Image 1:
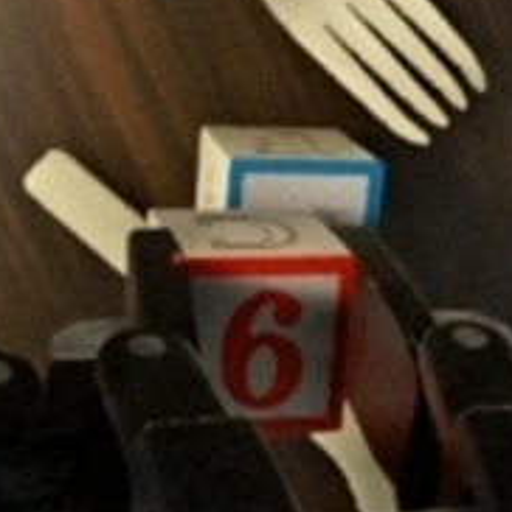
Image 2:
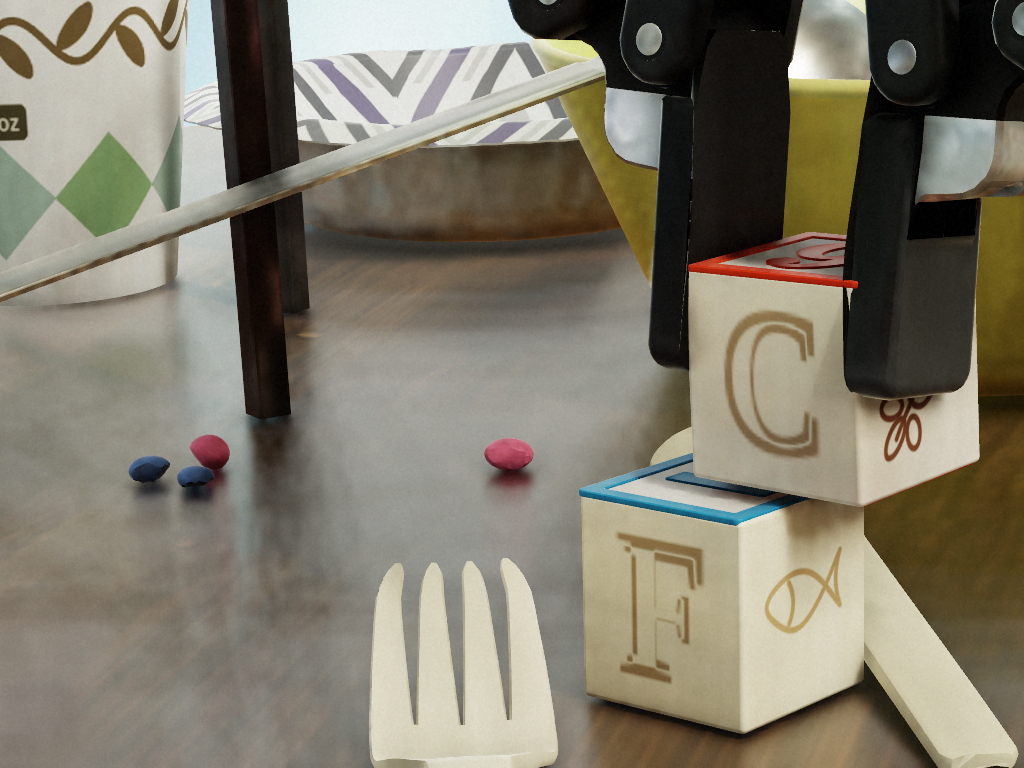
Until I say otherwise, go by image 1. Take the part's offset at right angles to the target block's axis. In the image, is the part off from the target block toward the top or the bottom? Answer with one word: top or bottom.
bottom
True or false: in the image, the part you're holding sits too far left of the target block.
True
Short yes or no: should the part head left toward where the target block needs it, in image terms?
No
